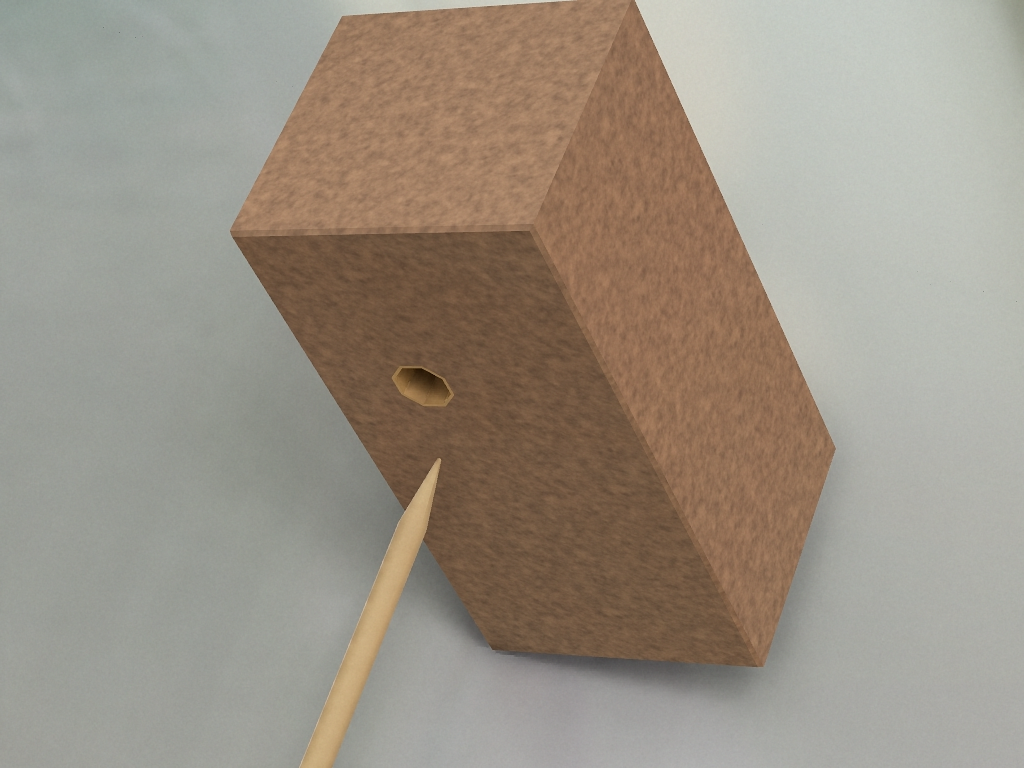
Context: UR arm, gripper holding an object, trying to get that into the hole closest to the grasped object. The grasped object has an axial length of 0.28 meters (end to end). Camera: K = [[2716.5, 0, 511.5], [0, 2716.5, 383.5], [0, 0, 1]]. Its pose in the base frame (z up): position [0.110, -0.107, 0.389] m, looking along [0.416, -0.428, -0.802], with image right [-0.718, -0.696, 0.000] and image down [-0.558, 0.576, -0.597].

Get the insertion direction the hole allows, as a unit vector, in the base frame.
[0.43, -0.90, 0.00]

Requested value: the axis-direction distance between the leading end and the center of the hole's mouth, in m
0.006 m

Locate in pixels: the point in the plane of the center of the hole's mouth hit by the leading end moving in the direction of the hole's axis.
[452, 429]

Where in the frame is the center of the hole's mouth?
[422, 386]

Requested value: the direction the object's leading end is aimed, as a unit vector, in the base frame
[0.43, -0.90, 0.07]

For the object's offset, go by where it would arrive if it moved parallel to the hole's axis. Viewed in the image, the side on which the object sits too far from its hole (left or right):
Right

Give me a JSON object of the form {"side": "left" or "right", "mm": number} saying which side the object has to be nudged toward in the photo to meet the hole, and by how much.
{"side": "left", "mm": 7}

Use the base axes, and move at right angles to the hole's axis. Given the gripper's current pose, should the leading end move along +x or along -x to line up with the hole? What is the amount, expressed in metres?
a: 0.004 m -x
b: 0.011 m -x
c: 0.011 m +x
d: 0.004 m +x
d

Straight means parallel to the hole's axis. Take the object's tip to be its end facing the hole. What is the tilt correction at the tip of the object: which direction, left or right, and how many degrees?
Right, 1.5°

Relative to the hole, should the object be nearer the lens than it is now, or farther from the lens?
Nearer

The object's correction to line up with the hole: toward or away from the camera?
Toward

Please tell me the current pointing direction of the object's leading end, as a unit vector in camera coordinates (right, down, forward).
[0.31, -0.80, 0.51]

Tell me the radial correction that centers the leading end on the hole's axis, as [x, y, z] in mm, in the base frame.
[4.0, 1.9, 9.0]

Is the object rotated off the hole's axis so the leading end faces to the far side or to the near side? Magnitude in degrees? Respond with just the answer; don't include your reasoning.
Near side, 3.9°

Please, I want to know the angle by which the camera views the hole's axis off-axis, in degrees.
56.4°
